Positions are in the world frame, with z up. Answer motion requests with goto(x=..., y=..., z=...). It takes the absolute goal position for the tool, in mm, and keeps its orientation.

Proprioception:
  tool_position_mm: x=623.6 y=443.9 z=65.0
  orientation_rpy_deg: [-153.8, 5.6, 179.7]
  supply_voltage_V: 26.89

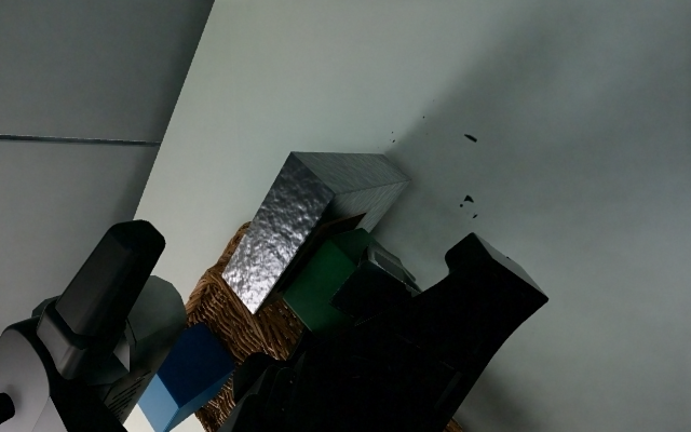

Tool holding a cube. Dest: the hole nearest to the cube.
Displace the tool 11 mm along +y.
goto(x=623.6, y=454.9, z=65.0)
